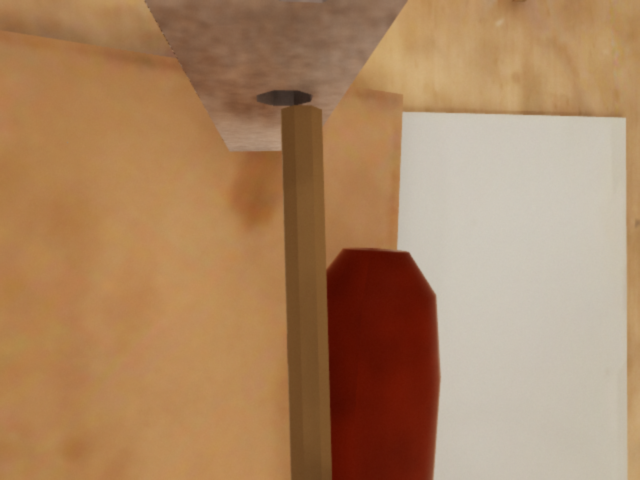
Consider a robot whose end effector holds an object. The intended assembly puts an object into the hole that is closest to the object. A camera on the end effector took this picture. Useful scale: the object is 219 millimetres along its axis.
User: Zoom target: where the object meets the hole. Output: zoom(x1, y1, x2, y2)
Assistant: zoom(190, 30, 380, 220)
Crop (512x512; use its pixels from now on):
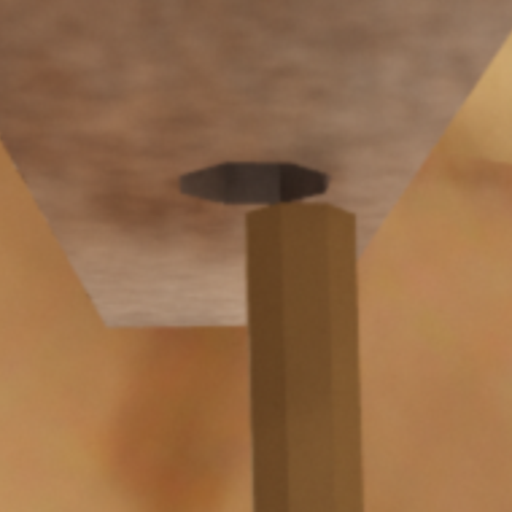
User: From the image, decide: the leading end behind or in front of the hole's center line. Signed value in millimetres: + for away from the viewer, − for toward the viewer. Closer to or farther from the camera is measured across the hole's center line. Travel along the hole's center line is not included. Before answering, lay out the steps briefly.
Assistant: Leading end at [299, 220], hole at [254, 184]
Gap along the axis ≈ 3.9 mm
Pushed straight in, it lands at [297, 169]
Its miss has a component of 14.3 px toward the viewer
Scale that way ≈ 3.51 px/mm
Offset = 14.3 / 3.51 = 4.1 mm
So: -4.1
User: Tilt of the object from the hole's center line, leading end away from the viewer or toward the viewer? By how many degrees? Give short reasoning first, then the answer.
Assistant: Leading end at [299, 220]
10 mm back along its center line: [302, 347]
If it were straight, that would be at [303, 348]
The difference has a component of 1.1 px toward the viewer
At about 1.63 px/mm, that's 1.1 / 1.63 = 0.7 mm
Its rear end leans asin(0.7 / 10) = 4° that way, so its leading end points away from the viewer
So: away, 4°
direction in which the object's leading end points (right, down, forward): [-0.03, -1.00, 0.00]
